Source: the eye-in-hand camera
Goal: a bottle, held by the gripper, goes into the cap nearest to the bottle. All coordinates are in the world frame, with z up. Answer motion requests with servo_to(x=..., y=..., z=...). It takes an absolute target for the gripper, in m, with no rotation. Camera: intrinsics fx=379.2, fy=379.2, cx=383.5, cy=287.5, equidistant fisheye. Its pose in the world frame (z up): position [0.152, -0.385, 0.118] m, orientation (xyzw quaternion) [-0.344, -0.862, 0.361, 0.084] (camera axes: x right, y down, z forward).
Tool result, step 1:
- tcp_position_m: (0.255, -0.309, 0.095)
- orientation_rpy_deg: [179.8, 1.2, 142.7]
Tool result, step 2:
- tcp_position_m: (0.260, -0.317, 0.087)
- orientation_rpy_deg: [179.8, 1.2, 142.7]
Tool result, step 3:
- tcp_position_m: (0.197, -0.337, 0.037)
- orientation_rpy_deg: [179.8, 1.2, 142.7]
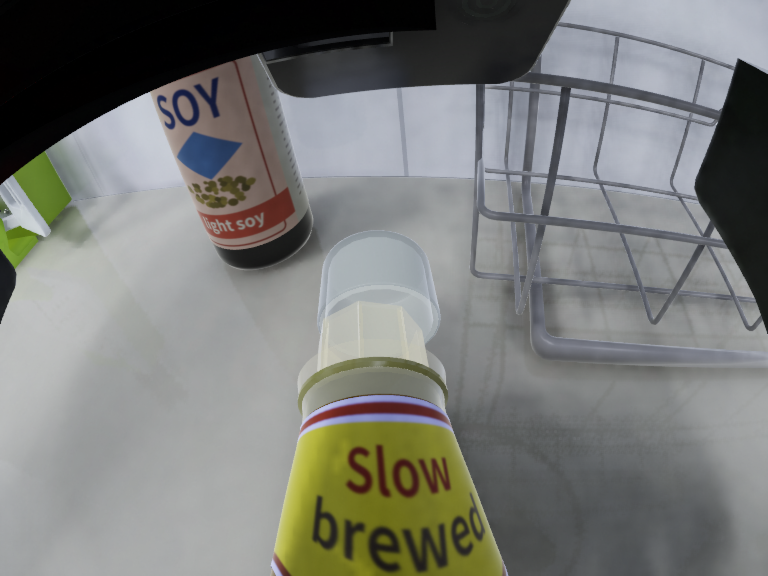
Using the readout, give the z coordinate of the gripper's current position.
0.037
